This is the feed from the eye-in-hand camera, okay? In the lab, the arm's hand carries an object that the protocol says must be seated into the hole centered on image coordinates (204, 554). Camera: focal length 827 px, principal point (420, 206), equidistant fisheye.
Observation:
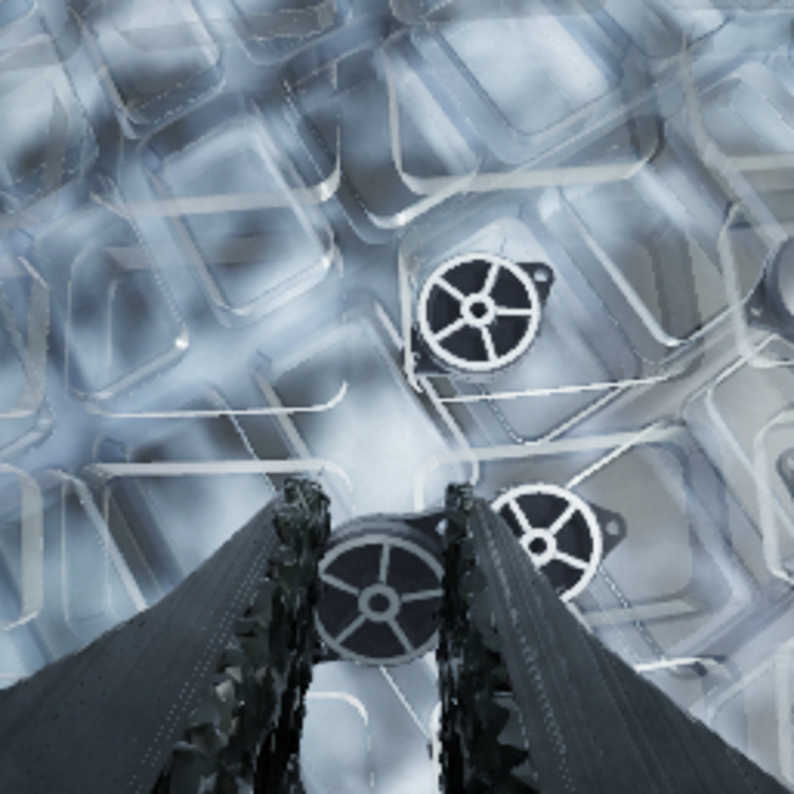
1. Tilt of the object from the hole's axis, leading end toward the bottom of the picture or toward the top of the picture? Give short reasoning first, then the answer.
Leading end at (382, 583)
10 mm back along its center line: (377, 614)
If it were straight, that would be at (375, 588)
The difference has a component of 26.1 px toward the bottom of the picture
At about 8.42 px/mm, that's 26.1 / 8.42 = 3.1 mm
Its tail end leans asin(3.1 / 10) = 18° that way, so its leading end points toward the top of the picture
Answer: Up
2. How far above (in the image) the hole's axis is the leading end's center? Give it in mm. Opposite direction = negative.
-2.5
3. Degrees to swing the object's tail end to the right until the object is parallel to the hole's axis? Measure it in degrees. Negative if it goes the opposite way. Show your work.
Leading end at (382, 583)
10 mm back along its center line: (377, 614)
If it were straight, that would be at (375, 588)
The difference has a component of 2.2 px to the right
At about 8.74 px/mm, that's 2.2 / 8.74 = 0.3 mm
Its tail end leans asin(0.3 / 10) = 2° that way, so its leading end points to the left
Answer: -2
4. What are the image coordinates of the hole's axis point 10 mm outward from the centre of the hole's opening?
(181, 555)
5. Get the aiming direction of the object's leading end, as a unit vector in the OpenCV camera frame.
[0.01, 0.08, 1.00]
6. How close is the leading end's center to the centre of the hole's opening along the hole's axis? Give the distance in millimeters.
5.1 mm
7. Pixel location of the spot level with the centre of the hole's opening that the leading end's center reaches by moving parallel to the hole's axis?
(385, 581)
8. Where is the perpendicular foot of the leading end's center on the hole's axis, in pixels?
(193, 555)
